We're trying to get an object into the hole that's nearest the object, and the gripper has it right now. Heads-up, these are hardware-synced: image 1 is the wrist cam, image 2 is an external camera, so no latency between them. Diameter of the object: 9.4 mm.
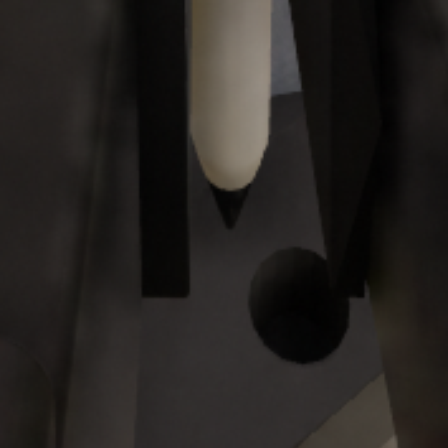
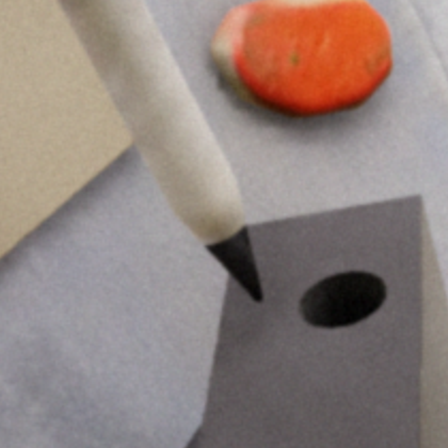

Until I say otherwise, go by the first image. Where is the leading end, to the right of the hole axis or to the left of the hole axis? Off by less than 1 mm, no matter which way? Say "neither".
Left

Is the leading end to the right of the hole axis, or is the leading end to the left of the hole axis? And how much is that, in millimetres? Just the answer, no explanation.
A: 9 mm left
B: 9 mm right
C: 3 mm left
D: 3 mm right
A

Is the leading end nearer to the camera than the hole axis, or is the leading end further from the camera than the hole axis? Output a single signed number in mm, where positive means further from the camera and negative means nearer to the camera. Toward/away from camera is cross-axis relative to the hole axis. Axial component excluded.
6

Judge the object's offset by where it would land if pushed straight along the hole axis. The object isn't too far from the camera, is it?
Yes, it is.

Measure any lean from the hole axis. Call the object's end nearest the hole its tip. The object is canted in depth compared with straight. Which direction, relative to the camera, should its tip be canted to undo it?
Away from the camera

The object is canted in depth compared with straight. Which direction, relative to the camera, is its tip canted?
Toward the camera

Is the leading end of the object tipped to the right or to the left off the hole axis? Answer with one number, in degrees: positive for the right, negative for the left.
1
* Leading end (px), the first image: (229, 229)
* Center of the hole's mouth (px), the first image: (298, 303)
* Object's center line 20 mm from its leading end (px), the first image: (229, 119)
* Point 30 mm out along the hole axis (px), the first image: (308, 196)
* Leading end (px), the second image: (261, 303)
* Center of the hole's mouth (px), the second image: (342, 299)
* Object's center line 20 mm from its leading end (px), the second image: (196, 180)
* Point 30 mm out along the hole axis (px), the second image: (287, 116)
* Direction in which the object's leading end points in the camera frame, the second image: [0.40, 0.81, 0.41]
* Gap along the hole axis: 4 mm
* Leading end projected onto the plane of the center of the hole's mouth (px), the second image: (268, 325)
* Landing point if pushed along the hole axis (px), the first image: (229, 242)

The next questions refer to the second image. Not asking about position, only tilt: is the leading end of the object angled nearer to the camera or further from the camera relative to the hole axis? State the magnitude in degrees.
10° nearer

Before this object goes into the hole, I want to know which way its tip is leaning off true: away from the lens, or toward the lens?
Toward the lens
